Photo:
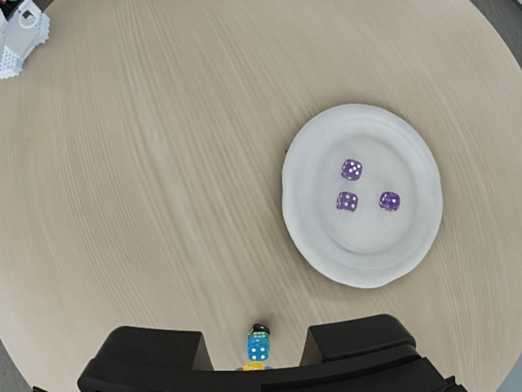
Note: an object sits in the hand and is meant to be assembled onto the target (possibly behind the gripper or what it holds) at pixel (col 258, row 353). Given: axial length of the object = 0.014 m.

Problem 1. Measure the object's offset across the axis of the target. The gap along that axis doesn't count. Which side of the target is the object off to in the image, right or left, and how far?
Left, 3 mm
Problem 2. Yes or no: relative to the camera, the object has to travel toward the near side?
Yes
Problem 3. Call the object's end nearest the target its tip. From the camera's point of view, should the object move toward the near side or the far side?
Toward the near side.
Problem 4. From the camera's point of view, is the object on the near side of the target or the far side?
The far side.
